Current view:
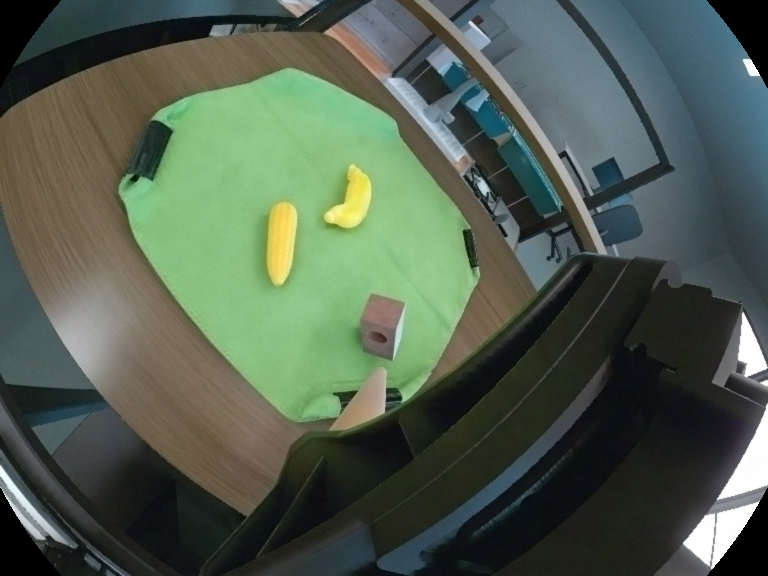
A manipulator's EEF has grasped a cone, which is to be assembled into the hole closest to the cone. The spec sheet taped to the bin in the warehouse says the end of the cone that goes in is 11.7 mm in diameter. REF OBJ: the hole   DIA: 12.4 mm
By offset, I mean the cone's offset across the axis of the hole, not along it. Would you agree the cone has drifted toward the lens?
Yes
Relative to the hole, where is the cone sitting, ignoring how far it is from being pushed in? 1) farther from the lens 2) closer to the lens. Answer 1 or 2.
2
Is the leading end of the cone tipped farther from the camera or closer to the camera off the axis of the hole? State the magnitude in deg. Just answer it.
farther, 16.7°
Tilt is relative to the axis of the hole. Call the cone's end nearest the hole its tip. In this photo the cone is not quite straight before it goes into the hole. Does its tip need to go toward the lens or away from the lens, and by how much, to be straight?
Toward the lens, 16.7°
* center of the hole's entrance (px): (377, 337)
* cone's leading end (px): (382, 368)
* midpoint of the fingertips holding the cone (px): (333, 459)
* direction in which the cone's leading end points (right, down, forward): [0.27, -0.55, 0.79]
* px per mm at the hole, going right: 1.7
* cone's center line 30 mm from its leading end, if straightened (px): (362, 420)
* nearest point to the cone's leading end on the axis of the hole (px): (364, 368)
